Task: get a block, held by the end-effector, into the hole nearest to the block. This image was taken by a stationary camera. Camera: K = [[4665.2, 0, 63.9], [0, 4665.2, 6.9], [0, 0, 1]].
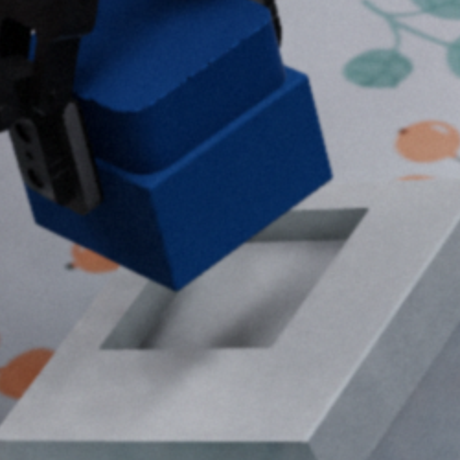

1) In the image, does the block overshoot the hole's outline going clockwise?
Yes.
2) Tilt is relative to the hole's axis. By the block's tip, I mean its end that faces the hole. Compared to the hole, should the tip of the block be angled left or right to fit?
Right.
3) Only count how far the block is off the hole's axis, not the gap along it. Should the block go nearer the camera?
No
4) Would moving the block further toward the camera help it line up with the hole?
No
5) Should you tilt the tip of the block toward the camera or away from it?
toward
